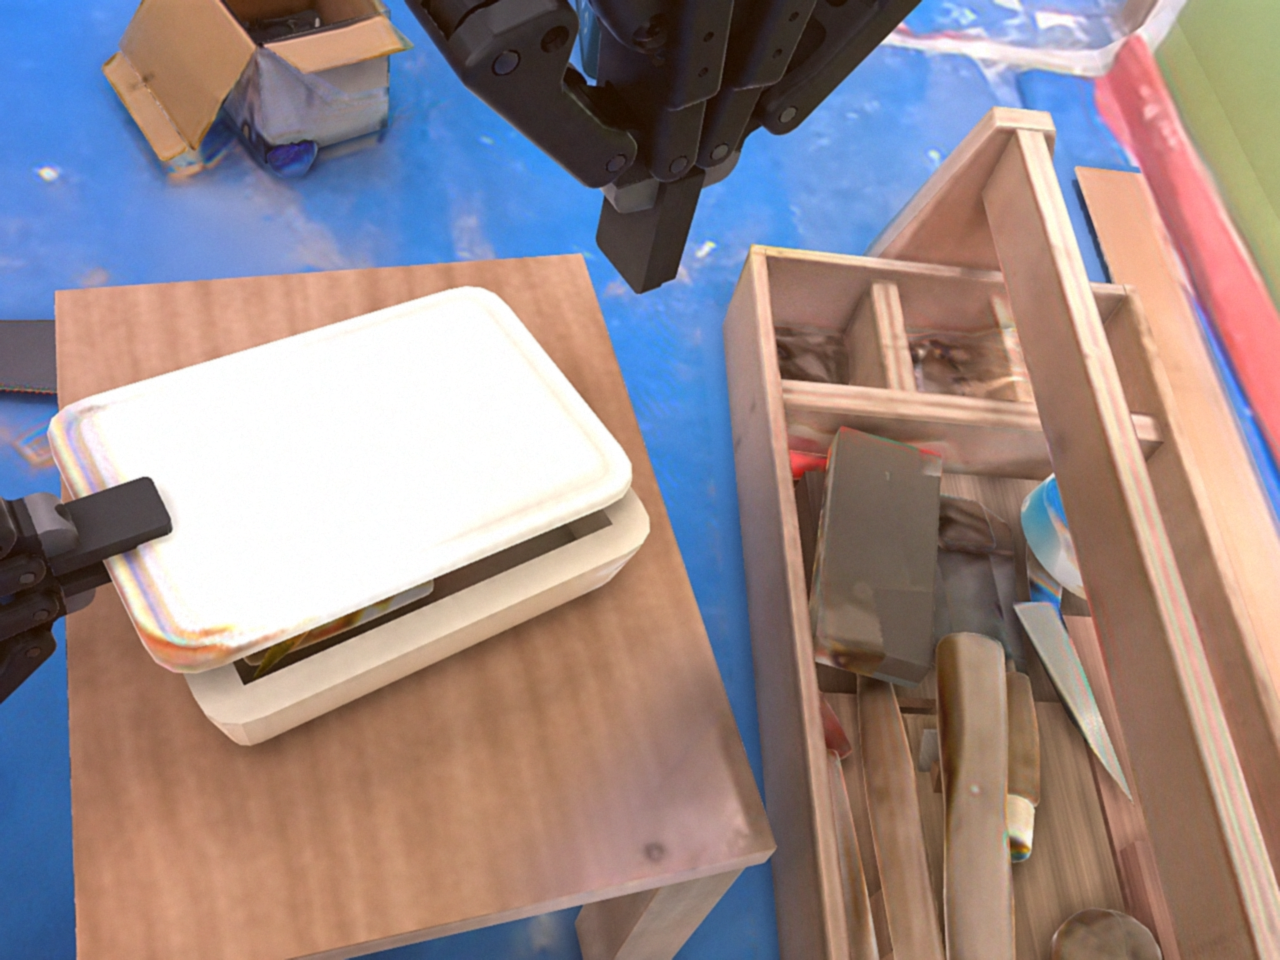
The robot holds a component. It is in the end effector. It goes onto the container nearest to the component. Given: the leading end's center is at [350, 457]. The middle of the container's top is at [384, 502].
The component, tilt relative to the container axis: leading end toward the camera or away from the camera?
toward

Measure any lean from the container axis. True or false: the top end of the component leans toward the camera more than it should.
False

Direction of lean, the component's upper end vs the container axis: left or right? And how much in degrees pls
0°

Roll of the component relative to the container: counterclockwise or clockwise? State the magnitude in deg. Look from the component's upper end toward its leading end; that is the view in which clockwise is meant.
counterclockwise, 1°

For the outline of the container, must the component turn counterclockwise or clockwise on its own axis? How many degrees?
clockwise, 1°

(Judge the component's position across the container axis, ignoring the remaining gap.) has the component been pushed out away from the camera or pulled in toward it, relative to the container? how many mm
pushed out away from the camera, 13.3 mm

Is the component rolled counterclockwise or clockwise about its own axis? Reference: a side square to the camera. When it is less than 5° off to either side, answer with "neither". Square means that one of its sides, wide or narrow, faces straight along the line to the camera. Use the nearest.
counterclockwise

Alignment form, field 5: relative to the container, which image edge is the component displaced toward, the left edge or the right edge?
Left edge
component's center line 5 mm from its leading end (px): [350, 447]
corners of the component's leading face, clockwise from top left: [36, 422], [486, 287], [647, 489], [164, 689]
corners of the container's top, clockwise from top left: [85, 466], [516, 319], [666, 536], [212, 741]
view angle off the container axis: 33°
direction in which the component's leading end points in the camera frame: [-0.16, 0.64, 0.75]
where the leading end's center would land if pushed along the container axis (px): [350, 471]
